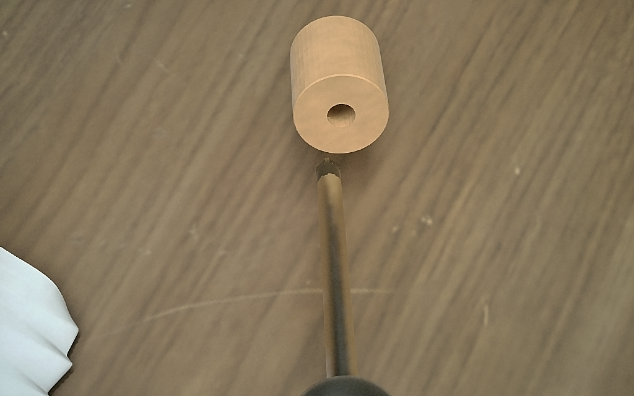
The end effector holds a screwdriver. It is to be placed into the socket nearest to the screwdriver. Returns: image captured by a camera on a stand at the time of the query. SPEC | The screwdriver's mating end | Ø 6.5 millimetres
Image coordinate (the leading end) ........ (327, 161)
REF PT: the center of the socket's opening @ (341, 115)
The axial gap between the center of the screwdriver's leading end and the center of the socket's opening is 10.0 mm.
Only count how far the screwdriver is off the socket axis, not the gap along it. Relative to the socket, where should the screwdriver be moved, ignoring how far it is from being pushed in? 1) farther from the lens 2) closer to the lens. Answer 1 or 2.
2

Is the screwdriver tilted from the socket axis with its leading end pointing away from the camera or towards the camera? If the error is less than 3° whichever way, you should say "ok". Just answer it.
Away

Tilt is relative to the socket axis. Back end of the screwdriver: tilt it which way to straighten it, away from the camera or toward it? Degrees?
Away from the camera, 9°

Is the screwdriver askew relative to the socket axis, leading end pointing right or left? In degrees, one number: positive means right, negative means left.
0

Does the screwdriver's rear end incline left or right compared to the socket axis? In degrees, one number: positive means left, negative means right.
0

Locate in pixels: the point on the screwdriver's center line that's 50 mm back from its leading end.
(334, 256)

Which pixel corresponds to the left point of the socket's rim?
(327, 117)

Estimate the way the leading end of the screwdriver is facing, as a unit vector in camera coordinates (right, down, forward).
[-0.02, -0.50, 0.87]

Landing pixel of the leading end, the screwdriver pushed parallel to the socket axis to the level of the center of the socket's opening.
(325, 140)

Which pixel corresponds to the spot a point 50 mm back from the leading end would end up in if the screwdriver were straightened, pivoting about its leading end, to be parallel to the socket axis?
(338, 282)
